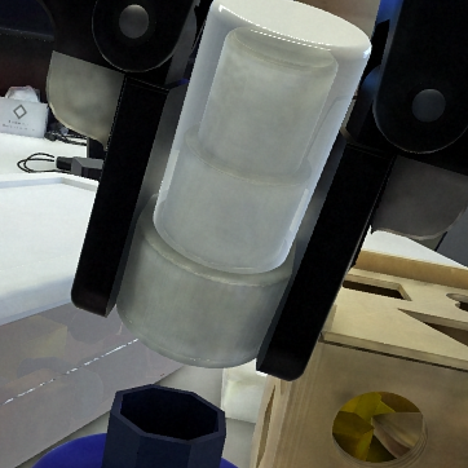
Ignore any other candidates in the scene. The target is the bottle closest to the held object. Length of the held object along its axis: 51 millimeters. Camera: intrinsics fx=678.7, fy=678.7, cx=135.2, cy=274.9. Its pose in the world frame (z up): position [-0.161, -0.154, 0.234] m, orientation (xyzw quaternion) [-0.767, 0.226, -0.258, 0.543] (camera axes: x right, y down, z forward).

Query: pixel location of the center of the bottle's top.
(168, 411)
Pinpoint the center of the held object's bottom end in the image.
(193, 311)
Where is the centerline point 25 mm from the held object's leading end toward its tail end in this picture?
(235, 188)
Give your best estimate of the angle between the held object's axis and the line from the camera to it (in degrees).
53 deg
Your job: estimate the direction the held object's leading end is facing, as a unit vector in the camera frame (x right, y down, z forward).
[-0.21, 0.78, 0.59]
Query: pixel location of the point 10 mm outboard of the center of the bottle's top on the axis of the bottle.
(178, 361)
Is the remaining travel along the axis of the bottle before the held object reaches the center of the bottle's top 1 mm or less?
no
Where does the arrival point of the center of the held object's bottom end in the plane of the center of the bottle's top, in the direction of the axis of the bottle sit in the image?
(175, 409)
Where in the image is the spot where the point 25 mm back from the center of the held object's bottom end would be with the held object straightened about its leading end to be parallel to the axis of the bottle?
(219, 169)
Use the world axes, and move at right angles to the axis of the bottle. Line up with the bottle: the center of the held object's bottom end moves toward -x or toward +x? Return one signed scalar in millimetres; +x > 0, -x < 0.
-1.7
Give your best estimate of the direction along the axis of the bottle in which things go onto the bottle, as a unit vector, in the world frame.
[0.00, 0.00, -1.00]
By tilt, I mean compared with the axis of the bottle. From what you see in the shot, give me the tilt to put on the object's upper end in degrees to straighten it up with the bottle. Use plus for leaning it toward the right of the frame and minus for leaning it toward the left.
-6°
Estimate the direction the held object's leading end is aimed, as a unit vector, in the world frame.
[0.17, 0.31, -0.94]
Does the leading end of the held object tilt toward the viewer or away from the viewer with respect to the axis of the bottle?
away
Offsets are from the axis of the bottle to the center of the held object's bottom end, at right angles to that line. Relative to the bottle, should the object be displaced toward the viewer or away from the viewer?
Toward the viewer
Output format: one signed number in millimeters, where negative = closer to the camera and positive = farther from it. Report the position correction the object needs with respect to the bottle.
-1.3
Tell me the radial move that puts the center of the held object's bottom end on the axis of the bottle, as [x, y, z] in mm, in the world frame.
[-1.7, -0.2, 0.0]
